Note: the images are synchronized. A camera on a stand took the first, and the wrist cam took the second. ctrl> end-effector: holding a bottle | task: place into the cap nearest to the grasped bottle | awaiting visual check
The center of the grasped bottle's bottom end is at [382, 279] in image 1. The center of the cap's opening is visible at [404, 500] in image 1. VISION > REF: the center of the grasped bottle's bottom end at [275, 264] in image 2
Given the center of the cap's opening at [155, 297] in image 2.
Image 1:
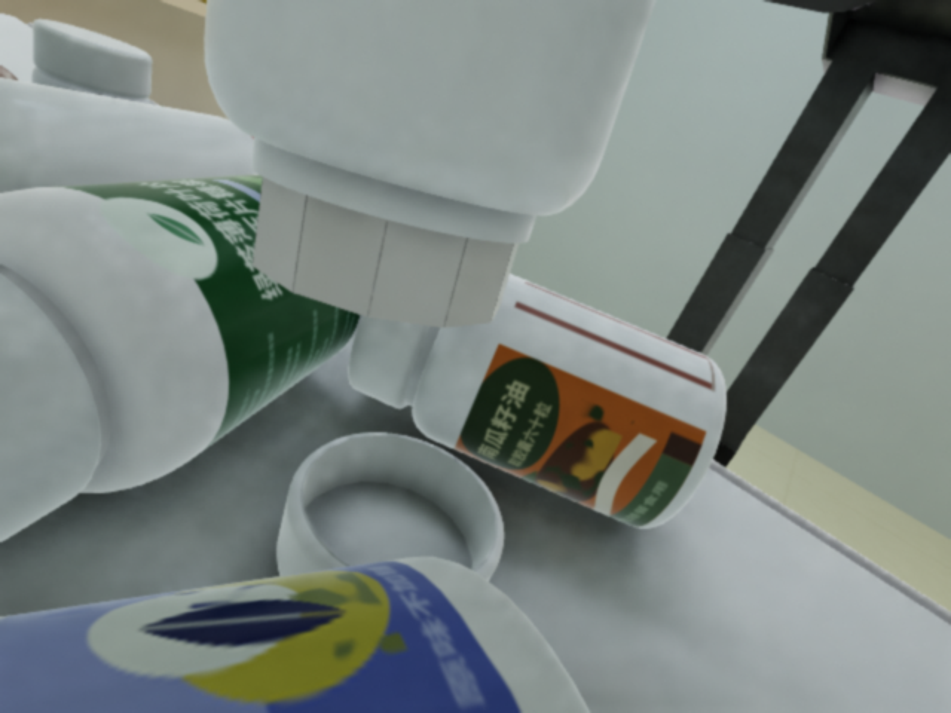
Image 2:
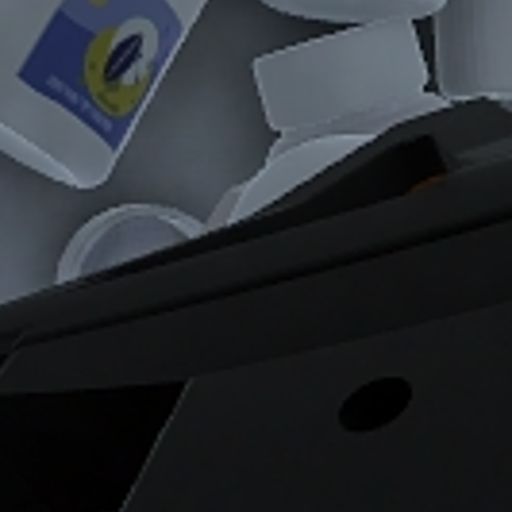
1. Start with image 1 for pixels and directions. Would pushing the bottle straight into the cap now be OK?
Not yet. Tilt the bottle's back end 5 deg to the right and 5 deg nearer to the camera, pivoting on its leading end. Move the bottle 14.5 mm to the right and 2.8 mm further from the camera. Then push it straight in.
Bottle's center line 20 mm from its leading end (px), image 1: [414, 128]
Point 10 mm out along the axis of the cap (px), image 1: [420, 458]
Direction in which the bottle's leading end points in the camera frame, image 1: [-0.26, 0.90, 0.35]
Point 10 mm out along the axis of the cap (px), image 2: [170, 302]
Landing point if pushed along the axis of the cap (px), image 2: [198, 249]
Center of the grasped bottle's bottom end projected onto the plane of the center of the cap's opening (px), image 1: [321, 487]
